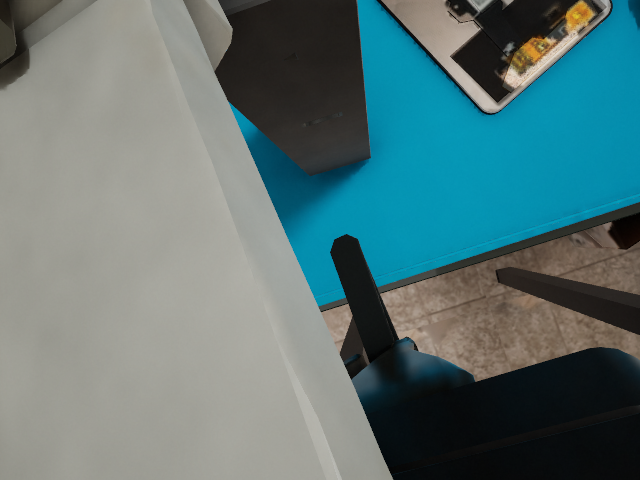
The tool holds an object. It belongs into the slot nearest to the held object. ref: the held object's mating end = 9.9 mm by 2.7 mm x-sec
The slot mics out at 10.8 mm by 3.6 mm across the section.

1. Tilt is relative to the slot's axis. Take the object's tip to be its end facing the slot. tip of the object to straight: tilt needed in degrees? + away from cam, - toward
-6°
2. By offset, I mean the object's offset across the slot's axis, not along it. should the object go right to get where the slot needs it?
yes
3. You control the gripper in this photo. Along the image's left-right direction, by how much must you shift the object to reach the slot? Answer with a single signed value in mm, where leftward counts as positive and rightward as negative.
-3.4 mm
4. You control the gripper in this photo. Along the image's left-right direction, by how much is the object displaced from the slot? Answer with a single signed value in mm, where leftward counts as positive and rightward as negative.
+3.4 mm
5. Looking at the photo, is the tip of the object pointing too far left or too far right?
It's pointing too far left.
